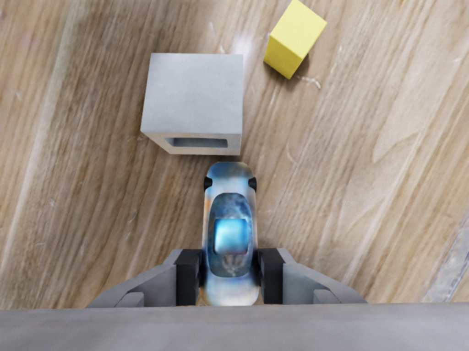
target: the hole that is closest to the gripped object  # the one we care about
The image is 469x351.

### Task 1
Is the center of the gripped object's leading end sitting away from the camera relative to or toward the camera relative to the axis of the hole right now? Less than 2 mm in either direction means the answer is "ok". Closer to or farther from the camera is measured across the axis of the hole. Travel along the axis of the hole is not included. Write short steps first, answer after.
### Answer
Leading end at (230, 162), hole at (197, 142)
Gap along the axis ≈ 5.8 mm
Pushed straight in, it lands at (230, 153)
Its miss has a component of 8.4 px away from the camera
Scale that way ≈ 0.57 px/mm
Offset = 8.4 / 0.57 = 14.7 mm
=> Away

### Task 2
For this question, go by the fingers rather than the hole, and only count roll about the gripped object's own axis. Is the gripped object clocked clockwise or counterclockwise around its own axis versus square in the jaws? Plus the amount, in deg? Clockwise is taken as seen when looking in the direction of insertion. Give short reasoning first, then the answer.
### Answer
Across its leading end, its midline runs from (214, 161) to (245, 162)
Square in the fingers, that would run from (214, 161) to (246, 162)
So it's rolled about 2° clockwise
=> 2° clockwise

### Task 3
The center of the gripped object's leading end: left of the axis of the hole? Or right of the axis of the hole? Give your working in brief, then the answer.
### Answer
Leading end at (230, 162), hole at (197, 142)
Gap along the axis ≈ 5.8 mm
Pushed straight in, it lands at (230, 153)
Its miss has a component of 33.2 px right
Scale that way ≈ 1.67 px/mm
Offset = 33.2 / 1.67 = 19.9 mm
=> Right

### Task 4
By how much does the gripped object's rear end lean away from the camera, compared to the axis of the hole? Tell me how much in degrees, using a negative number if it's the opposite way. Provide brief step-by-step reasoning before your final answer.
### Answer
Leading end at (230, 162)
50 mm back along its center line: (229, 245)
If it were straight, that would be at (228, 243)
The difference has a component of 3.0 px toward the camera
At about 0.48 px/mm, that's 3.0 / 0.48 = 6.2 mm
Its rear end leans asin(6.2 / 50) = 7° that way, so its leading end points away from the camera
=> -7

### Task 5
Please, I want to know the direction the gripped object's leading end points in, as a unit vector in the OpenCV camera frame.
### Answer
[0.00, -0.95, 0.30]

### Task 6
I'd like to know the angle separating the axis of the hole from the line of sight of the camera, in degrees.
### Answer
69
